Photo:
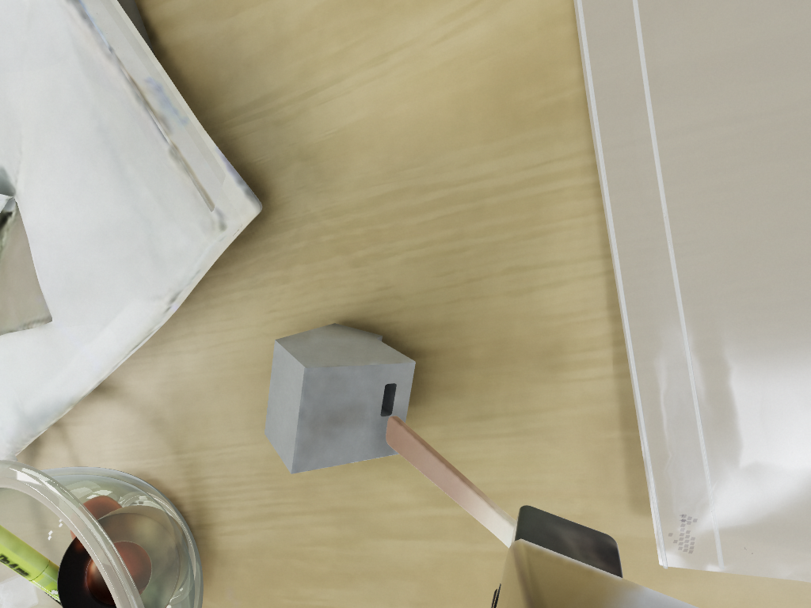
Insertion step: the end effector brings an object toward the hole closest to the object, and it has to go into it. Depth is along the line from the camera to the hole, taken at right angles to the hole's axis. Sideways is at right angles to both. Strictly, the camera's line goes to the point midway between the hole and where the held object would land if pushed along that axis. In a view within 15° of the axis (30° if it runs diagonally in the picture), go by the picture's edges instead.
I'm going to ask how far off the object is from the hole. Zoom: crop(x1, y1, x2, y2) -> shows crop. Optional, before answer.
crop(320, 350, 470, 500)
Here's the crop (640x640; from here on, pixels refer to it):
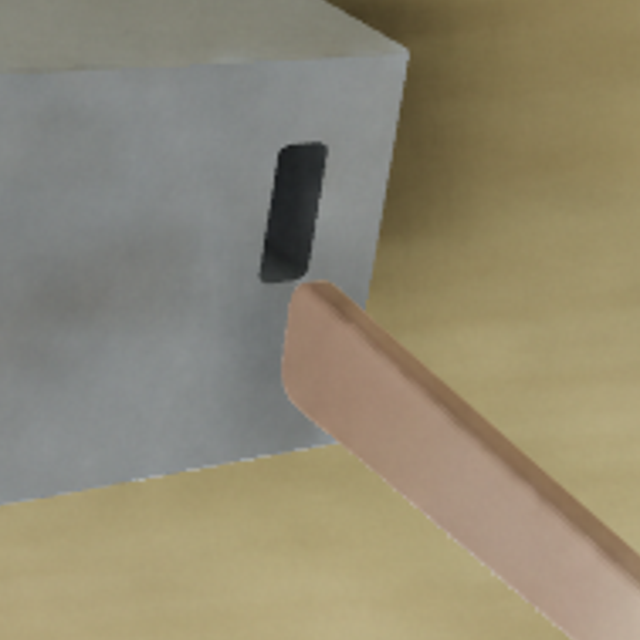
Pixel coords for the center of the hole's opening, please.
(293, 213)
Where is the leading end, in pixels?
(296, 329)
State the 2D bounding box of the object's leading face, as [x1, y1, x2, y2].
[276, 273, 316, 385]
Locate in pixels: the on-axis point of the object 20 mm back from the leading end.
(424, 439)
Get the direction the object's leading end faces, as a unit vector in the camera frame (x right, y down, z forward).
[-0.54, -0.23, 0.81]
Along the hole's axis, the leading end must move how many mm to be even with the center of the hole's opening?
15 mm
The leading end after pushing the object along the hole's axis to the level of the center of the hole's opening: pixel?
(216, 261)
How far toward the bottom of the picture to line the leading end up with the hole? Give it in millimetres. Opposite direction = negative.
-8
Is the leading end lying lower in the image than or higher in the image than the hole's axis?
Lower
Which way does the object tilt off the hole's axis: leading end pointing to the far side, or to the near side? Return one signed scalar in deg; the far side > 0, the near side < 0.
0
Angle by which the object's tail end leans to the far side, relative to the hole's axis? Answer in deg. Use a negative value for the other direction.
0
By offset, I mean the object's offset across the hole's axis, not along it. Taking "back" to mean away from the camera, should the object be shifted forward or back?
back
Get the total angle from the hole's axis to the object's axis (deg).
0
